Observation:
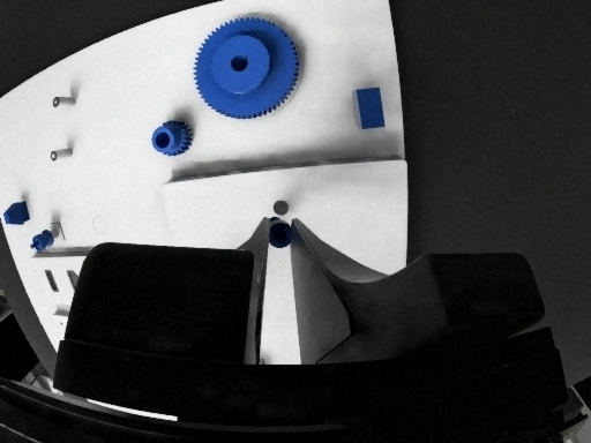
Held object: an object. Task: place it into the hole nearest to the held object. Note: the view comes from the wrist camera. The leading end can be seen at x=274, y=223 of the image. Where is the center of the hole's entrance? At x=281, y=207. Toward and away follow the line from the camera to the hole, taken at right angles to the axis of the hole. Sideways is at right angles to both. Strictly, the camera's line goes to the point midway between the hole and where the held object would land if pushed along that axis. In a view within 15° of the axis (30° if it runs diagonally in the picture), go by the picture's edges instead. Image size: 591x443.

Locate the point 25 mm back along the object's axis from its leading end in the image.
x=279, y=234
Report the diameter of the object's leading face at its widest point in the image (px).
15 px
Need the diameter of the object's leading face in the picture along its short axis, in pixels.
14 px
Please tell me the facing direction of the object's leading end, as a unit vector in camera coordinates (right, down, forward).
[-0.17, -0.20, 0.97]
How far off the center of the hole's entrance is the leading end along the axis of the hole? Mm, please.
7 mm
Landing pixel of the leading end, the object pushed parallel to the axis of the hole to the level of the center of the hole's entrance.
x=276, y=219
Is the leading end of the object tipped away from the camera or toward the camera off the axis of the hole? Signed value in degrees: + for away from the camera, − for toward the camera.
+11
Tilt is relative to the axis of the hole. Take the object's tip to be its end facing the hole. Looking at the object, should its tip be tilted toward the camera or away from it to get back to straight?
toward
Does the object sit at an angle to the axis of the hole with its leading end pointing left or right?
Left
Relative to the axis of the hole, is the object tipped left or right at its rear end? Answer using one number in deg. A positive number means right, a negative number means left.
+10
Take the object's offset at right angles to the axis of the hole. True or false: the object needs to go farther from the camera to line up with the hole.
False
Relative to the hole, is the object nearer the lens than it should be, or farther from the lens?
Farther
